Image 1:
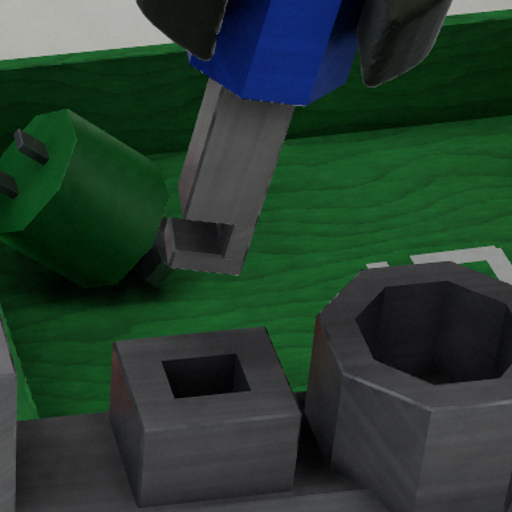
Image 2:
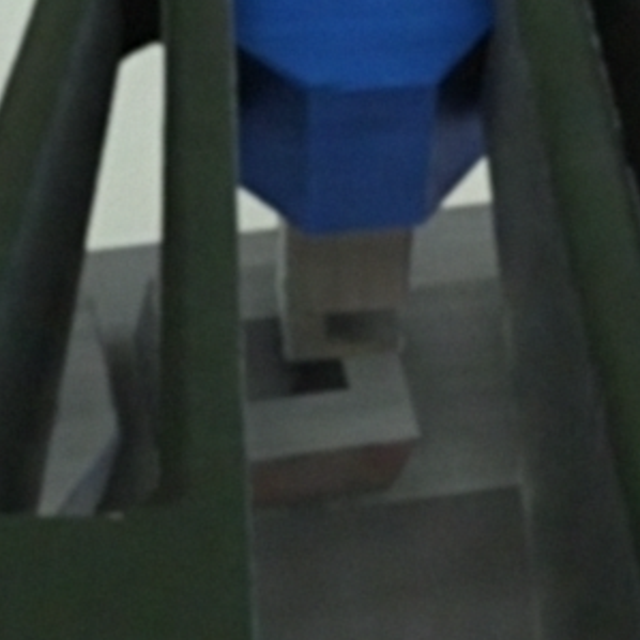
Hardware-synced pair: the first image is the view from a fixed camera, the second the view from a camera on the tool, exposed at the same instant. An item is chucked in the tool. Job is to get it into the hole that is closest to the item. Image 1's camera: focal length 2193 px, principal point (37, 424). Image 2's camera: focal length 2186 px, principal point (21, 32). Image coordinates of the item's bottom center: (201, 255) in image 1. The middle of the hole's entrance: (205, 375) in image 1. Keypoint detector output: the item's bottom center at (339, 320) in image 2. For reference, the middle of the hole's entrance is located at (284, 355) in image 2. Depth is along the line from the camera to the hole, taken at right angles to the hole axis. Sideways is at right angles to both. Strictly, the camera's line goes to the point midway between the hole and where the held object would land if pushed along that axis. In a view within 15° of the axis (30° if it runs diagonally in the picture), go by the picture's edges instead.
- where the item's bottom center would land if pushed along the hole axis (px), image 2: (303, 395)
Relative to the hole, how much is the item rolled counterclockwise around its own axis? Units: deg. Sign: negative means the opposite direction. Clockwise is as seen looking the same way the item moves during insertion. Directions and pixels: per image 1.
-7
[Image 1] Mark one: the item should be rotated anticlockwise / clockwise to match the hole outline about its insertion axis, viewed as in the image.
anticlockwise
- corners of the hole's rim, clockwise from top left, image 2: (218, 322), (329, 307), (350, 390), (237, 405)
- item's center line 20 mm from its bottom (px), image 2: (345, 172)
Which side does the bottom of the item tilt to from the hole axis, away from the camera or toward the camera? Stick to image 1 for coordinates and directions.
away
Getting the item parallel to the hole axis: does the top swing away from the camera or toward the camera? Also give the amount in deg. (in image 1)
away, 3°
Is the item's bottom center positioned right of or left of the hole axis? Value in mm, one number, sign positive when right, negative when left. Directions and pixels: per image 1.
-1.6
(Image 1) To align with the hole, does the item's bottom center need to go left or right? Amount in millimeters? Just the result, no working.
right, 1.6 mm
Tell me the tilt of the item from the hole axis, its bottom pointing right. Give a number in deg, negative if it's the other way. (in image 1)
-10
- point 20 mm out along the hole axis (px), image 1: (218, 229)
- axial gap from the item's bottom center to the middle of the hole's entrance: 14.3 mm
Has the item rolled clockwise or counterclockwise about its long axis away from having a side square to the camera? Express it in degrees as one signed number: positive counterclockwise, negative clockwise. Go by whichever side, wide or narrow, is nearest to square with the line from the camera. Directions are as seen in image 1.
+17
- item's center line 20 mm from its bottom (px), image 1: (247, 107)
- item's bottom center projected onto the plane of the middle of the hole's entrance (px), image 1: (192, 358)
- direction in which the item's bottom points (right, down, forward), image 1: [-0.18, 0.70, 0.69]
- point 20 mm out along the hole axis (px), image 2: (333, 243)
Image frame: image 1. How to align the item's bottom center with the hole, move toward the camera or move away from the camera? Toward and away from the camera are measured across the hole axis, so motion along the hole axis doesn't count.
toward
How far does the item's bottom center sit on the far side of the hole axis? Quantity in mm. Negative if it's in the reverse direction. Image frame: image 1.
+3.0
